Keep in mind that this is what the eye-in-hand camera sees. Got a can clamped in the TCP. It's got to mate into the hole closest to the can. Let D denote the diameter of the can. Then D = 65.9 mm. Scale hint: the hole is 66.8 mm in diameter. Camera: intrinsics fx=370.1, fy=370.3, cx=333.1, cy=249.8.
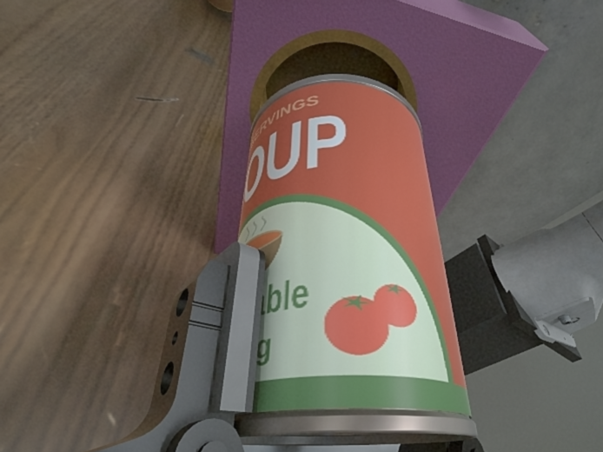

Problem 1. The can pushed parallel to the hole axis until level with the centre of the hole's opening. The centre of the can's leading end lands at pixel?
(333, 111)
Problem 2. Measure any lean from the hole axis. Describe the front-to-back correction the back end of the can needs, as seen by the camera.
Leaning toward the camera
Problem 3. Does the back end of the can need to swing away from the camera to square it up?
No
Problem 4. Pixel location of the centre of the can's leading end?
(336, 149)
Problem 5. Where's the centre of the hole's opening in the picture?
(333, 121)
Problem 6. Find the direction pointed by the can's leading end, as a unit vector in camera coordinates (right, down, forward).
[-0.01, -0.87, 0.49]
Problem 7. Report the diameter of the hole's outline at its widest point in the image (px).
148 px
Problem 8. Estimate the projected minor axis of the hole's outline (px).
138 px
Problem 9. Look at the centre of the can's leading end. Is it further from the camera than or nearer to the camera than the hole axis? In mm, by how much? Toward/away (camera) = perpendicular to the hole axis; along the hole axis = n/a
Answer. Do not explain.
nearer, 4.9 mm
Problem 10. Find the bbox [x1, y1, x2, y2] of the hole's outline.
[260, 42, 406, 181]
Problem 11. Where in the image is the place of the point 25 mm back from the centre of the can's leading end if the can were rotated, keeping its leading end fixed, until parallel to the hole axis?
(338, 189)
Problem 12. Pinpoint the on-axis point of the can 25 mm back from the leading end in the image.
(337, 201)
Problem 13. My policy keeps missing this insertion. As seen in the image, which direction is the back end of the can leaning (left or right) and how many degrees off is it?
Left, 2 degrees
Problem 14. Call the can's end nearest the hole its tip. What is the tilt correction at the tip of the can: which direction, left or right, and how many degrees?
Left, 2°
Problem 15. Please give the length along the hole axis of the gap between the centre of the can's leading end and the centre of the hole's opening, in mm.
31.0 mm
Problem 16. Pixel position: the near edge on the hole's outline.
(328, 42)
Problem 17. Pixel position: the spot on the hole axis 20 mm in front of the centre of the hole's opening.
(335, 145)
